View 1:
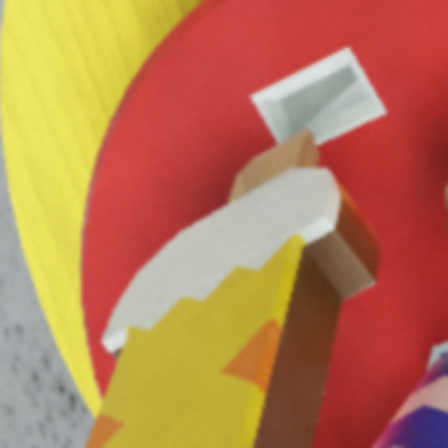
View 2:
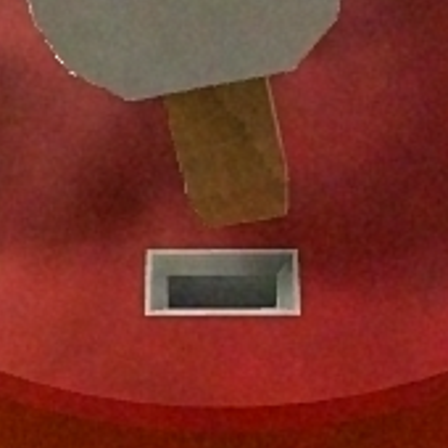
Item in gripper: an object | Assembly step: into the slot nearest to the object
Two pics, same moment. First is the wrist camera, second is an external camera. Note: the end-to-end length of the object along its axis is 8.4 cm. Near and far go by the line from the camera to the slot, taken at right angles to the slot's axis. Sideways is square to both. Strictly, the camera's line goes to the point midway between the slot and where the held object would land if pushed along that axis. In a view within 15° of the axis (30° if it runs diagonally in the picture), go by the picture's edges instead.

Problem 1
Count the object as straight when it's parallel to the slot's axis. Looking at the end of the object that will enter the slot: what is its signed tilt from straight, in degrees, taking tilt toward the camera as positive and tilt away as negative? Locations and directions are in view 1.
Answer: -8°
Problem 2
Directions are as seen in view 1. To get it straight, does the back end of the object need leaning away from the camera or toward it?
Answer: Away from the camera
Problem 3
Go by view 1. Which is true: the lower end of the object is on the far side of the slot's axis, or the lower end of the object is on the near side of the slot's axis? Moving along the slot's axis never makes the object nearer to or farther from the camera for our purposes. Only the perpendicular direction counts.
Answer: far side
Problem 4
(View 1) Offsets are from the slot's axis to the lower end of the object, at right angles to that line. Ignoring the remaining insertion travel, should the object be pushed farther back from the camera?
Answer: No.
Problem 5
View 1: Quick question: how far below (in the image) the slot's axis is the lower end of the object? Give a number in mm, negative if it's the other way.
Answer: 1.0
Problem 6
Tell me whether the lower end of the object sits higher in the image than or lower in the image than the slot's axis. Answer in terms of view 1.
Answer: lower
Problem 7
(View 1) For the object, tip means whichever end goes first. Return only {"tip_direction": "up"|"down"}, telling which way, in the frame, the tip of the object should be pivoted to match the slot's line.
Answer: {"tip_direction": "down"}
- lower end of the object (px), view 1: x=283, y=147
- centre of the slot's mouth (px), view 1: x=317, y=104
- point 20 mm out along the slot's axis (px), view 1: x=233, y=178
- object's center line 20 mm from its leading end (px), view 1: x=252, y=252
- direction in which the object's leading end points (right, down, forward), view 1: [0.18, -0.36, 0.91]
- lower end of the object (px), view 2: x=246, y=219
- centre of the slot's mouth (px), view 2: x=222, y=281
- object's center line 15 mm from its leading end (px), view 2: x=212, y=74
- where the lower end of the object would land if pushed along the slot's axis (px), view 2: x=246, y=268
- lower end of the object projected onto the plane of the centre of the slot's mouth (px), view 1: x=309, y=124
